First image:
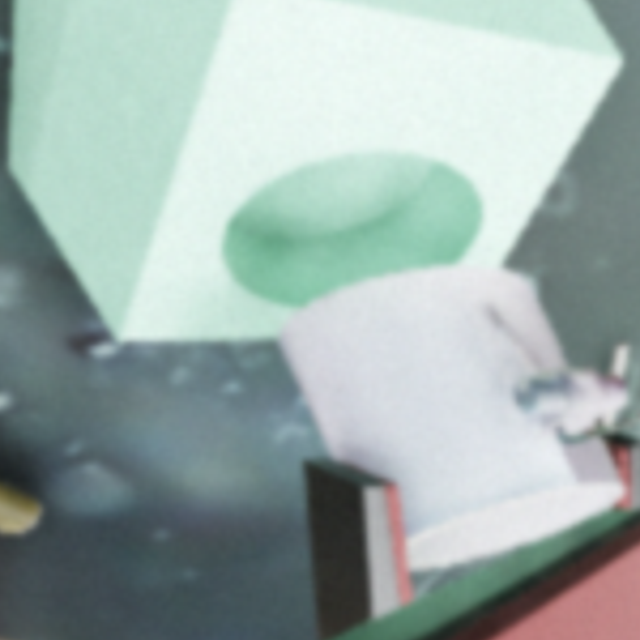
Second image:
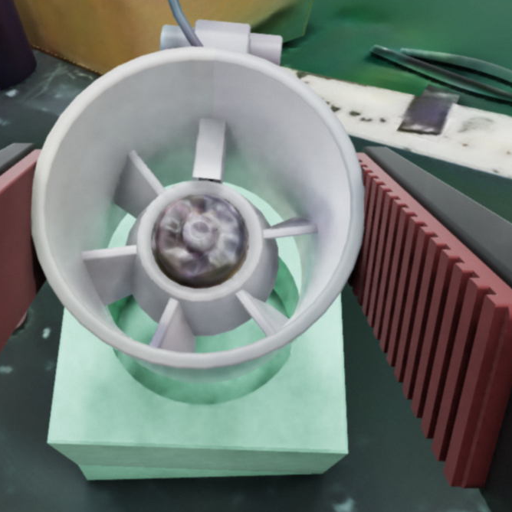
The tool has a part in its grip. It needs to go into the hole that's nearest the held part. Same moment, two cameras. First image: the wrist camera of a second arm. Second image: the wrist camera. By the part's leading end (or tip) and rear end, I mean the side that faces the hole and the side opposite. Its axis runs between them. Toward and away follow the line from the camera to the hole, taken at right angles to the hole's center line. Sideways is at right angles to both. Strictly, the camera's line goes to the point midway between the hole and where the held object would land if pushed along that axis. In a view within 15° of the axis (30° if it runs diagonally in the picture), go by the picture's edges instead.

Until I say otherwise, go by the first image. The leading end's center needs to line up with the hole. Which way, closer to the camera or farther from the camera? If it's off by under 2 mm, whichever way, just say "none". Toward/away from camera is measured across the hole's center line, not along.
none
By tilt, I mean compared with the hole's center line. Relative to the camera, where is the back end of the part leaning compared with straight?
Away from the camera
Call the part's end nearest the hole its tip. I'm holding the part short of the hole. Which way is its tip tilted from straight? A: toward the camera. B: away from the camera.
A
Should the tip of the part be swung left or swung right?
It should be swung left.
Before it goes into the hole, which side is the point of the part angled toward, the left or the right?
It's angled toward the right.
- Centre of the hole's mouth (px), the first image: (361, 235)
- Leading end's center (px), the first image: (411, 316)
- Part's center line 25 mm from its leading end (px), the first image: (457, 413)
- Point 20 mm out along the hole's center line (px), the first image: (404, 304)
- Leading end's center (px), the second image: (202, 275)
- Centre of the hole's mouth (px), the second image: (203, 308)
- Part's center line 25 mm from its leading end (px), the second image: (200, 248)
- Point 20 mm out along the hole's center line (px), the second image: (201, 279)
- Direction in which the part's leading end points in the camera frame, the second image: [0.01, 0.14, 0.99]
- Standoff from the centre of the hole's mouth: 23.3 mm
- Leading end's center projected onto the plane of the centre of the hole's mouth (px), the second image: (203, 309)
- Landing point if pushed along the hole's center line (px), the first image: (361, 236)
